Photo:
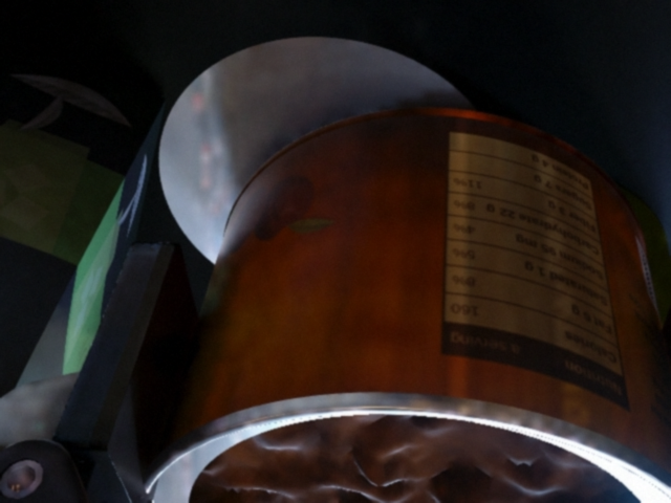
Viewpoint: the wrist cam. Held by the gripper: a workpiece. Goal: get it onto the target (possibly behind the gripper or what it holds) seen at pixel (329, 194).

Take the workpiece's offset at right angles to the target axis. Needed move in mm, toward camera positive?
10.6 mm

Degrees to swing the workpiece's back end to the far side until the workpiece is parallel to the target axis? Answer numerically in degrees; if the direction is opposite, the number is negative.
-1

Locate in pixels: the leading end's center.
(427, 279)

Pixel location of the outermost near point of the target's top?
(339, 37)

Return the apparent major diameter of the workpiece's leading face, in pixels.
422 px

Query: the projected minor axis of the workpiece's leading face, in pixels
292 px

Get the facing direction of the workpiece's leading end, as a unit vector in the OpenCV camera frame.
[0.12, -0.70, 0.70]

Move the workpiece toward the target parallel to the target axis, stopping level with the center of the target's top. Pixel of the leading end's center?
(429, 245)

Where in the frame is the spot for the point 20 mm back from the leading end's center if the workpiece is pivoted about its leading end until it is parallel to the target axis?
(422, 355)

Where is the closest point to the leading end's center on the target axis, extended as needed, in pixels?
(322, 227)
